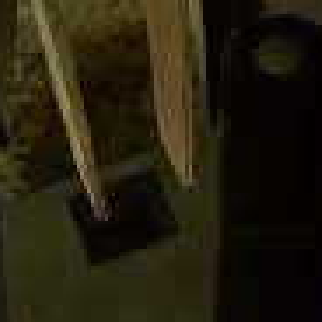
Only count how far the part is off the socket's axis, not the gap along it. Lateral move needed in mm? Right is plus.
-2.0 mm
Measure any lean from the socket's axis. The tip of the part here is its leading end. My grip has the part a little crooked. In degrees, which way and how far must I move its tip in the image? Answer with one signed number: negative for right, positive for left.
5.0°
